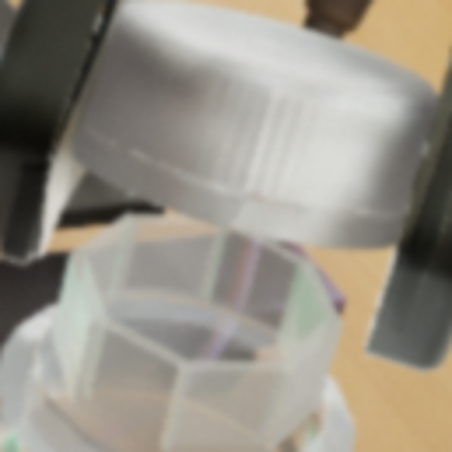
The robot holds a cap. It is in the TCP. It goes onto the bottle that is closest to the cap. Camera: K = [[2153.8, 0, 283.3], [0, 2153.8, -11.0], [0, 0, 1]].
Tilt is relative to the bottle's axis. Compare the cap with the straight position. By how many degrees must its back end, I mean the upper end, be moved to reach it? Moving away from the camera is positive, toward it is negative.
-18°

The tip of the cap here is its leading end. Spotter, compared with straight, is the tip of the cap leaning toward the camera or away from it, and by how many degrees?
Toward the camera, 18°
